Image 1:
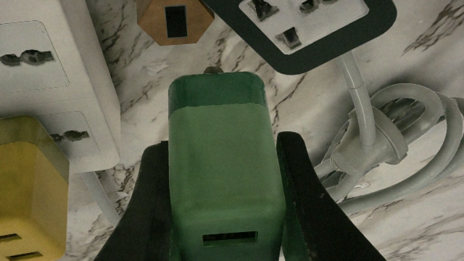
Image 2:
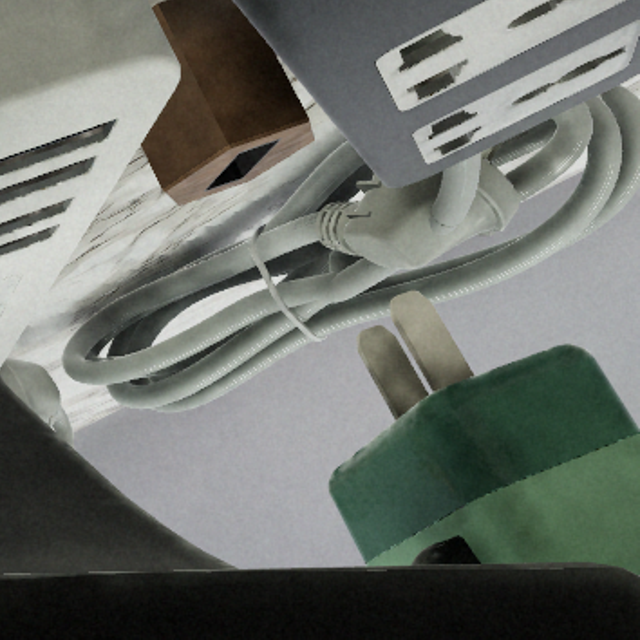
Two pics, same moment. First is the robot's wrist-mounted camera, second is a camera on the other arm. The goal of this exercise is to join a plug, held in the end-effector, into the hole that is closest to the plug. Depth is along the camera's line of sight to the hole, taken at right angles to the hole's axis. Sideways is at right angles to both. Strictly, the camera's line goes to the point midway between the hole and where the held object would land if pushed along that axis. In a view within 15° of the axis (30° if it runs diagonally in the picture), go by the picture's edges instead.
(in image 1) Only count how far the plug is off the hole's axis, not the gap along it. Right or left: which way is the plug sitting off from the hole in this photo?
right

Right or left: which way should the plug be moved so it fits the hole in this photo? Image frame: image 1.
left

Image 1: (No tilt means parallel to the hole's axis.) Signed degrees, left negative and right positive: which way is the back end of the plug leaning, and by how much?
-2°

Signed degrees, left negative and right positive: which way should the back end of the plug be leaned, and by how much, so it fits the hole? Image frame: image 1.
+2°

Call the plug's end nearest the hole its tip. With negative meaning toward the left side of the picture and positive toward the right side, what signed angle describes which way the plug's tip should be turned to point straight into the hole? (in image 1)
-2°

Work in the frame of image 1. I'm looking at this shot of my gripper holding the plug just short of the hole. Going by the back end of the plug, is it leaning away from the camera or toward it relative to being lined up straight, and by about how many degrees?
Toward the camera, 8°

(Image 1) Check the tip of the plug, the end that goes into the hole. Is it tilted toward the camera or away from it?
Away from it

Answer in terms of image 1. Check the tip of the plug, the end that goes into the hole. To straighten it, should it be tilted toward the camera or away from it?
Toward the camera
